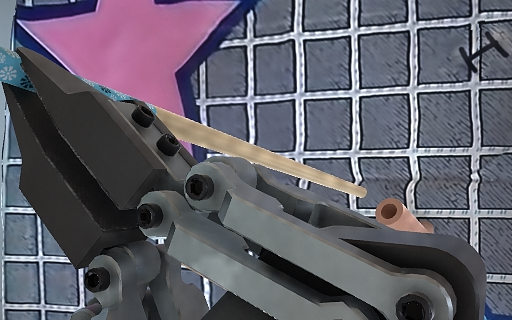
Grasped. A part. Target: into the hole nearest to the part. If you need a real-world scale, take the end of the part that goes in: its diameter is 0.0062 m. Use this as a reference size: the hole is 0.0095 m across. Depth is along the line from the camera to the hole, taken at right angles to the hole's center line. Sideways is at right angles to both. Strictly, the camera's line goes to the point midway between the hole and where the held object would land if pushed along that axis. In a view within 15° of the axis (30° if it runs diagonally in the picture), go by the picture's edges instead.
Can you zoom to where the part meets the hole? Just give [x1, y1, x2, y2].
[320, 150, 420, 250]
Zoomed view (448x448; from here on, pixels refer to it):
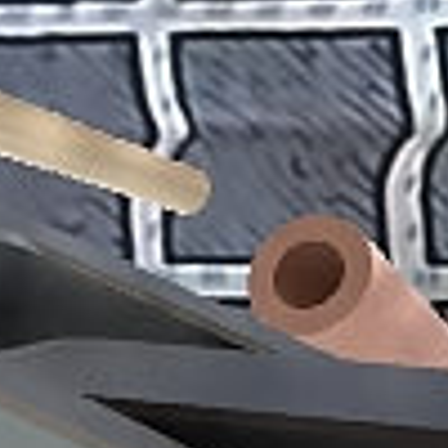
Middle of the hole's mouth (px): (308, 274)
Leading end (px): (192, 192)
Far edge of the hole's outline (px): (285, 251)
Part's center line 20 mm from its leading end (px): (116, 164)
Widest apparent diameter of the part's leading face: 46 px
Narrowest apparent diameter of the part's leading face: 41 px
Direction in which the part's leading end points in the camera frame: [0.60, 0.21, 0.77]
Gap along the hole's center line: 19 mm
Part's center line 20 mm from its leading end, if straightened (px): (118, 118)
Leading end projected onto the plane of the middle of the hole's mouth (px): (255, 254)
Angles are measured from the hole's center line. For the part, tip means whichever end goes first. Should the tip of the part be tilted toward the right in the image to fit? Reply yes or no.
no
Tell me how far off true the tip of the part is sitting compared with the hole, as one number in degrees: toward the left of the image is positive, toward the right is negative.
-12°
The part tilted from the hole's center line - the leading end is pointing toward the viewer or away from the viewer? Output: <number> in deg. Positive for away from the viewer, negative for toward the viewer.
+12
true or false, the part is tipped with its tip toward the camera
false
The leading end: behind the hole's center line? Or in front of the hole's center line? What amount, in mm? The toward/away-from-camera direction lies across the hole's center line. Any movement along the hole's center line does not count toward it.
8 mm behind
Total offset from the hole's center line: 8 mm
